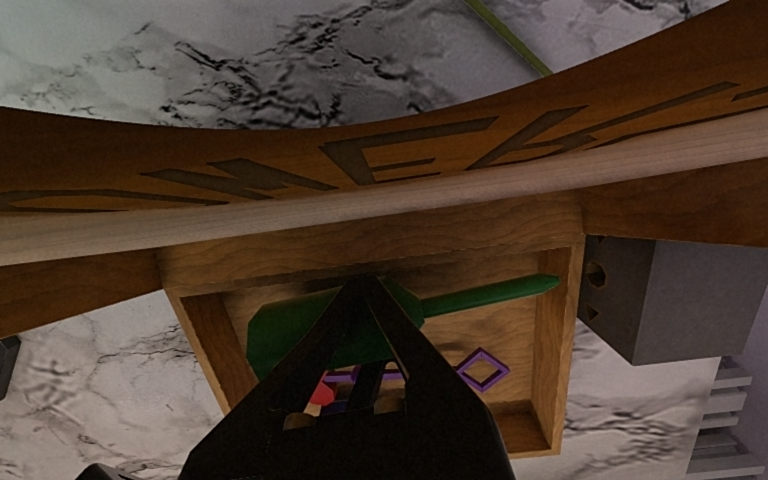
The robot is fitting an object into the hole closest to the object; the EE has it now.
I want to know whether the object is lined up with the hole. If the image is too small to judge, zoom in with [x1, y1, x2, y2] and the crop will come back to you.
[460, 170, 670, 380]
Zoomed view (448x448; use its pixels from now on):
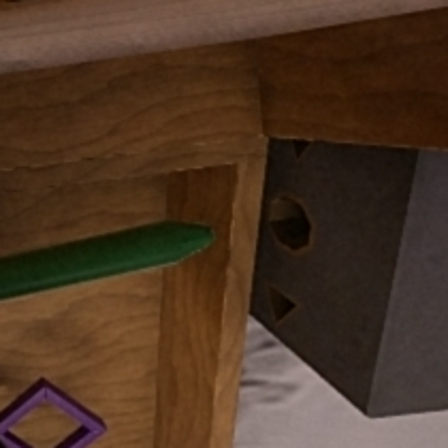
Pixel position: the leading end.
x=209, y=233
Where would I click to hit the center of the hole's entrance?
x=289, y=223
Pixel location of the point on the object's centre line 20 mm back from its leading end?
x=112, y=254
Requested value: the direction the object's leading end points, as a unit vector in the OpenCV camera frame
[0.96, -0.24, -0.11]
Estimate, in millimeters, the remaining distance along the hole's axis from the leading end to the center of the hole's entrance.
19 mm
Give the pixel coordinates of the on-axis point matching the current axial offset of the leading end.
x=197, y=235
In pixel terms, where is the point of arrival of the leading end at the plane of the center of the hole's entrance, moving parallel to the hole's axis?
x=305, y=220
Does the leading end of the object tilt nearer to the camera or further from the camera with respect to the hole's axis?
Nearer
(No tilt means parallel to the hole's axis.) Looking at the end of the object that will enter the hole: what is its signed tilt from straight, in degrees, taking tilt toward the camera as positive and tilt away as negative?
4.6°
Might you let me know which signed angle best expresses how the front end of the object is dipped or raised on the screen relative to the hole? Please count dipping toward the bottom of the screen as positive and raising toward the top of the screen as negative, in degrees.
-5.1°
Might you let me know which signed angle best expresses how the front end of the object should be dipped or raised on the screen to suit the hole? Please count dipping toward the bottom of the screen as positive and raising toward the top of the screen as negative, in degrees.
+5.1°
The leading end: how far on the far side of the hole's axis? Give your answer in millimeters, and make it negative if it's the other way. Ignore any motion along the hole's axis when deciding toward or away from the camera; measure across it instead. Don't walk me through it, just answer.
-5
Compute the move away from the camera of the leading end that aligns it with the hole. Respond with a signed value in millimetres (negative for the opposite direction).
5
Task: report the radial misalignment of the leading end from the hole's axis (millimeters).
5 mm
